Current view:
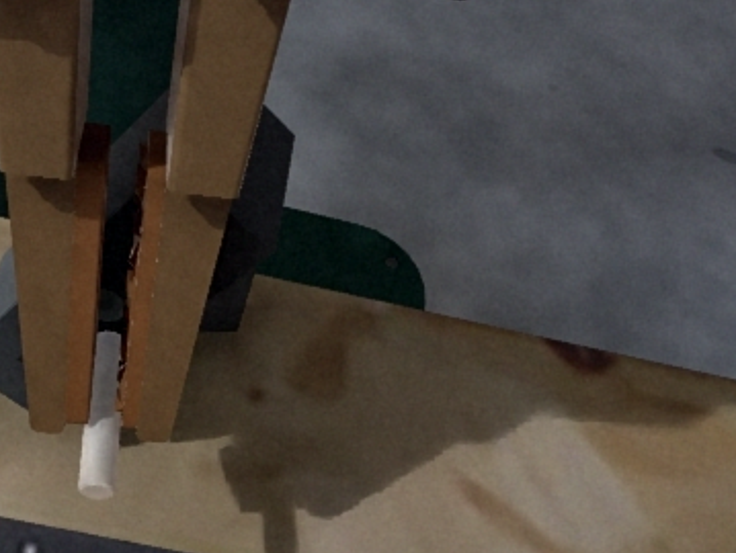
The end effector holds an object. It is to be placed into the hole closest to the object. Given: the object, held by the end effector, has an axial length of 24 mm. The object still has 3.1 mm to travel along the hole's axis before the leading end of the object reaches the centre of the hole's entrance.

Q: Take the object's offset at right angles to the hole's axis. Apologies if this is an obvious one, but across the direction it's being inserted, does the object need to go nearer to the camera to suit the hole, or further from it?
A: nearer
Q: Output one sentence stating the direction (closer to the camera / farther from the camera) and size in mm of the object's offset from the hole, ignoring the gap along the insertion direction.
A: The object is 3.0 mm farther from the camera.
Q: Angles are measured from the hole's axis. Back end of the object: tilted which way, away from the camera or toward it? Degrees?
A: Away from the camera, 7°
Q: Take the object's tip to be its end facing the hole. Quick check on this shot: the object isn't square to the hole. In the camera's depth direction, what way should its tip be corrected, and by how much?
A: Away from the camera, 7°
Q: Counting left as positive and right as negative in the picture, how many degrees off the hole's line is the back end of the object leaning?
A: -11°
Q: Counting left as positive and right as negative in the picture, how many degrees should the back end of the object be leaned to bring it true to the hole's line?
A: 11°
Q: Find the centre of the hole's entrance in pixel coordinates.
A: (104, 305)
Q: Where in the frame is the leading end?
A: (108, 339)
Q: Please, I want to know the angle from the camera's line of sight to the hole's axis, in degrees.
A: 44 deg
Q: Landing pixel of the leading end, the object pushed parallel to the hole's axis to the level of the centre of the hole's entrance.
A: (113, 324)
